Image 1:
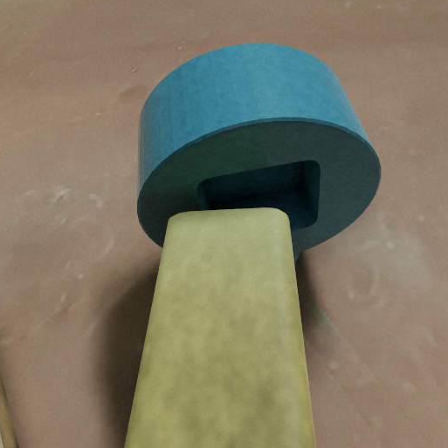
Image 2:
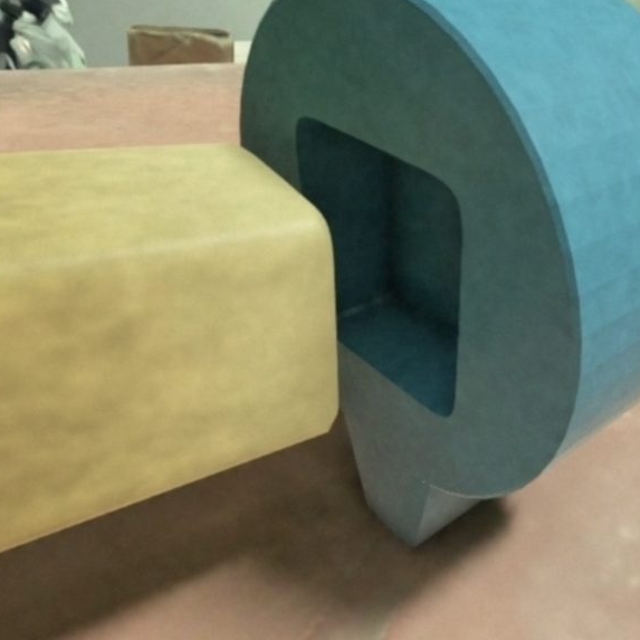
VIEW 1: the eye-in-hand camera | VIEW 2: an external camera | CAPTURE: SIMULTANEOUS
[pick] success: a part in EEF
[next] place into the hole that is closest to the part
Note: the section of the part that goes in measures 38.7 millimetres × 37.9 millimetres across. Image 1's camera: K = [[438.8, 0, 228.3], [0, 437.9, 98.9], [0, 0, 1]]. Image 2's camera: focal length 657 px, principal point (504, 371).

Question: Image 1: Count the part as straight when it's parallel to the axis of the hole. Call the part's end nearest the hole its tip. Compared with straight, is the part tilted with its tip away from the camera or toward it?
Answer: It's tilted with its tip away from the camera.
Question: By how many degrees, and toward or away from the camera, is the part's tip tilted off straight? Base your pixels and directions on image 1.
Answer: 4 degrees, away from the camera.
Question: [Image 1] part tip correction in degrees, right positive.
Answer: -9
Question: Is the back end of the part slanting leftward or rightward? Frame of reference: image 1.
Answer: It slants leftward.
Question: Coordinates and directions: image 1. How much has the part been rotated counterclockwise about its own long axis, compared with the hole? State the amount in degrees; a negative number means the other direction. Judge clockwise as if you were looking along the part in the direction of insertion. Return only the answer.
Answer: 1
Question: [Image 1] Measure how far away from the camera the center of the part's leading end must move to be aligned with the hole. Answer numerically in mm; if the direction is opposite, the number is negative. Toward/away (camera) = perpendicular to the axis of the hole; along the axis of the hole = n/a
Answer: -4.5
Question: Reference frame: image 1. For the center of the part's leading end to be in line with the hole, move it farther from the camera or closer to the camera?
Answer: Closer
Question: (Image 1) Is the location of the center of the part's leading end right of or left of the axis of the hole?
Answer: Left
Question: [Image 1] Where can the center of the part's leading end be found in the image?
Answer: (233, 240)
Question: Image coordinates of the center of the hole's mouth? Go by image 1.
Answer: (261, 205)
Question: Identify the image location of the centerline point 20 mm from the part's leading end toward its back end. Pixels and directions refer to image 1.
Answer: (231, 301)
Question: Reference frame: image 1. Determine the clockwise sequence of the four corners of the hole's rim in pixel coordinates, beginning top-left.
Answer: (193, 180), (320, 157), (318, 225), (212, 245)
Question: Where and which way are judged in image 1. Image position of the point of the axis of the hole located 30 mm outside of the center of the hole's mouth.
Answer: (282, 295)
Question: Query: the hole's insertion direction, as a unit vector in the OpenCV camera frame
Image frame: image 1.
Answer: [-0.14, -0.67, 0.73]
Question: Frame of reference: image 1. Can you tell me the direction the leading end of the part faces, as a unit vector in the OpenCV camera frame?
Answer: [0.03, -0.65, 0.76]
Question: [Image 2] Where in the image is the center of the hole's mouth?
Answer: (374, 271)
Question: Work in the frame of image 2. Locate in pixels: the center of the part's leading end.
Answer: (293, 284)
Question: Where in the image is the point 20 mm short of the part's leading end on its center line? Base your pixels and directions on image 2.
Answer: (160, 310)
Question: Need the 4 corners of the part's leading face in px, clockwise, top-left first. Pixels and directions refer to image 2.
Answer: (243, 138), (337, 216), (344, 432), (264, 330)
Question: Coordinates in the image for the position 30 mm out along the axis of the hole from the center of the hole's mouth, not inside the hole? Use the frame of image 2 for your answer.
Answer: (184, 340)
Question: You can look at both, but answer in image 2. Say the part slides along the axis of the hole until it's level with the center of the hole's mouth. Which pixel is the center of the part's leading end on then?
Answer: (335, 270)
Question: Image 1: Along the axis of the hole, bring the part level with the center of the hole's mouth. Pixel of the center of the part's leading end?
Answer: (230, 218)
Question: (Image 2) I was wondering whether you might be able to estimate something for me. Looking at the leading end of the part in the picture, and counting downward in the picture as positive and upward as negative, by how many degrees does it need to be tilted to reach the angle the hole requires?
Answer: -8°
